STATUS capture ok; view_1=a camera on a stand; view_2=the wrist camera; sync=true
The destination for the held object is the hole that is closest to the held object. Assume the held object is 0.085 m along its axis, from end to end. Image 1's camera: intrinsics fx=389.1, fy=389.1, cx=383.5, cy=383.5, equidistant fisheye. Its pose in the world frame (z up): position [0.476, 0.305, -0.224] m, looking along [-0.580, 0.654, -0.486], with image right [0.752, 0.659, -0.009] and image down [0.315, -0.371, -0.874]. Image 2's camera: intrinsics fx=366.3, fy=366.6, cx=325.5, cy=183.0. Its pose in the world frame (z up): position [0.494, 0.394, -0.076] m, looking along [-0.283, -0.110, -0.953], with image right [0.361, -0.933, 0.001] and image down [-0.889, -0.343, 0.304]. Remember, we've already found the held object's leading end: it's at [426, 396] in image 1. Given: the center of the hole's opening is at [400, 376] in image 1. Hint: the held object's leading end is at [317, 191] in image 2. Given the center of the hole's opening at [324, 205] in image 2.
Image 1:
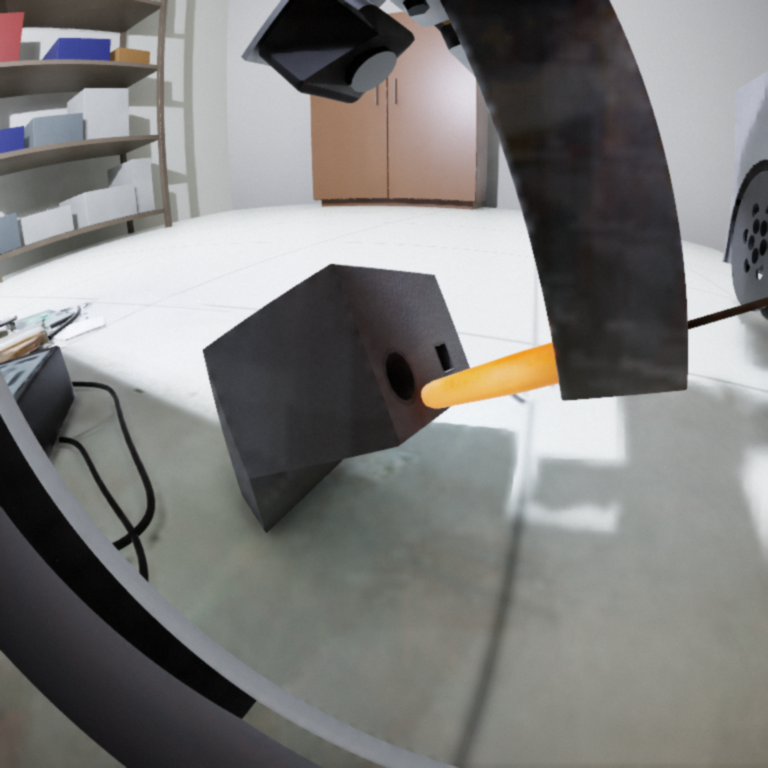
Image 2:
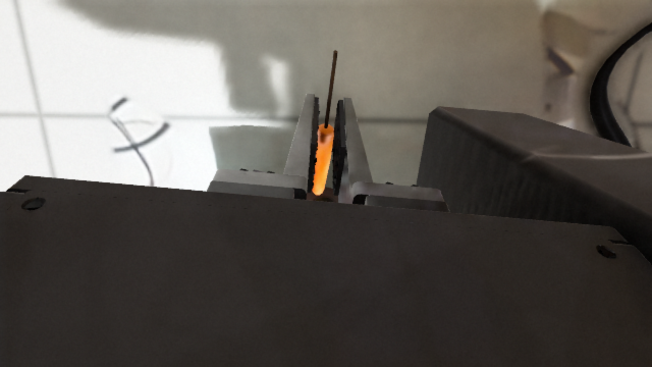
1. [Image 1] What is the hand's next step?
Tilt the held object's back end 2° toward the top of the picture and 4° away from the viewer, pivoting on its leading end. Move the held object 6.8 mm toward the top of the picture and 6.6 mm toward the viewer. Then slide it straight in.

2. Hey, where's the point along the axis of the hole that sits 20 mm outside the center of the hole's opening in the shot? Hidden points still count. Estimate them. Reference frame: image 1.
[477, 348]

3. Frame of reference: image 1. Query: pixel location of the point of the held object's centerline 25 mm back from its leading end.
[520, 372]

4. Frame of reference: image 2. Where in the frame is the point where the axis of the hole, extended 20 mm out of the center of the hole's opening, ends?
[325, 180]

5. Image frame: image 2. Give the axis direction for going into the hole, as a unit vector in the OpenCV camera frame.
[-0.03, 0.68, 0.74]

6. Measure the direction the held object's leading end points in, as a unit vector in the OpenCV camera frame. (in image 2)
[-0.10, 0.68, 0.72]

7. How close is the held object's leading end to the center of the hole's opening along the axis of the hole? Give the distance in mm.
1.4 mm

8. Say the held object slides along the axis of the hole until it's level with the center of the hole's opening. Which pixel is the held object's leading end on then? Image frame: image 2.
[317, 193]

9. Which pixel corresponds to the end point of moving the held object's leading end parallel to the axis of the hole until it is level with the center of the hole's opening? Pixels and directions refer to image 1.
[421, 398]
